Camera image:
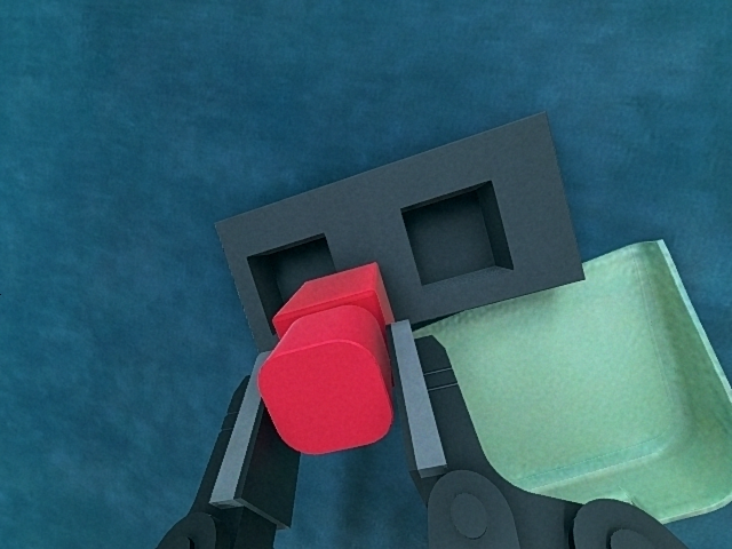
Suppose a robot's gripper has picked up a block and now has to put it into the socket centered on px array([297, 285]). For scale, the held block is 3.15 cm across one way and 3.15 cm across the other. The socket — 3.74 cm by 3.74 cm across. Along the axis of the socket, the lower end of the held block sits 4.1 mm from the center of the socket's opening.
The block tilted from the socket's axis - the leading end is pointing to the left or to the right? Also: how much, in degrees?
3° left
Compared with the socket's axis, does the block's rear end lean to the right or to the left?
right
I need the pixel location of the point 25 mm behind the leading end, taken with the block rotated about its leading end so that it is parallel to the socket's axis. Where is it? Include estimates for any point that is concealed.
(340, 324)
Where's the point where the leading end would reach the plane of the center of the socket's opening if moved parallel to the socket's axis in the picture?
(353, 304)
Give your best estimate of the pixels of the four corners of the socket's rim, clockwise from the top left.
(245, 257), (324, 232), (349, 314), (272, 335)
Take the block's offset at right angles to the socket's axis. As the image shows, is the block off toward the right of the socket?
Yes
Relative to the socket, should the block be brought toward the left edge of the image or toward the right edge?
It should be brought toward the left edge.
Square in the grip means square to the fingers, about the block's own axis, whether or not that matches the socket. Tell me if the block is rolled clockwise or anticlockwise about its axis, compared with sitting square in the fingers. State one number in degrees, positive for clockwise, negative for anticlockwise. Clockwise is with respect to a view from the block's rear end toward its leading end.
-1
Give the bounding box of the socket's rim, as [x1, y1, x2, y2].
[245, 232, 349, 335]
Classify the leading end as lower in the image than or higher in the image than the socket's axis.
lower
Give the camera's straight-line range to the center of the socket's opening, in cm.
12.8 cm
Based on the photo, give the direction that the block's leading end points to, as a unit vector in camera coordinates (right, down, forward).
[0.05, -0.26, 0.97]
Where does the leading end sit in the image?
(351, 306)
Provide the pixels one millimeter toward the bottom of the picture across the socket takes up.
2.2
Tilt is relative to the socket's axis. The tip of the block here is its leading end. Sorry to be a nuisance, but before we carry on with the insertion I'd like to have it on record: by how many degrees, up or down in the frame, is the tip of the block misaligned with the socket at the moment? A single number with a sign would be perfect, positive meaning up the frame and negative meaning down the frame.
+8°
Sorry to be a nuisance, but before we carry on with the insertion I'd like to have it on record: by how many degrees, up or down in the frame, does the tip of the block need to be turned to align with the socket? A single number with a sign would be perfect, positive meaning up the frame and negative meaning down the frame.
-8°
